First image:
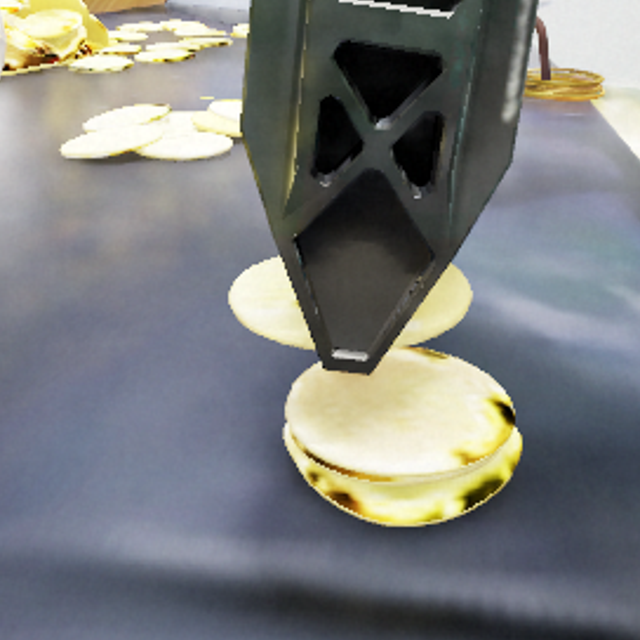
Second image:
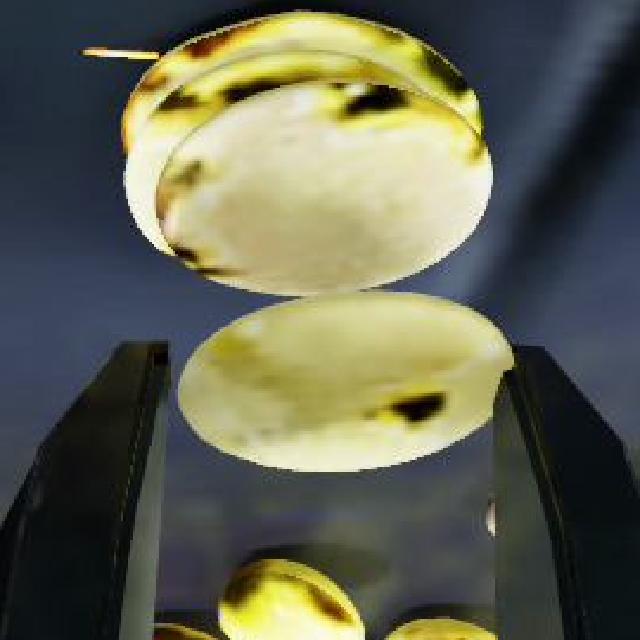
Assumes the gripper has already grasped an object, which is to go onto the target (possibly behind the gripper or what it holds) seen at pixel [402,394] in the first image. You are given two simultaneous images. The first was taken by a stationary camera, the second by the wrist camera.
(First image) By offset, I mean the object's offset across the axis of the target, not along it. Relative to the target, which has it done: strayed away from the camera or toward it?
toward

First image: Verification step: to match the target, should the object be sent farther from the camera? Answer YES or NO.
YES

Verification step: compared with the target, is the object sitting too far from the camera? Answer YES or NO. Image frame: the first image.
NO

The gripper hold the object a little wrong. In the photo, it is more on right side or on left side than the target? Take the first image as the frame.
Left side

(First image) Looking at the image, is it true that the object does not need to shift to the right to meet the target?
No

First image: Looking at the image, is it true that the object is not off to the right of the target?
Yes
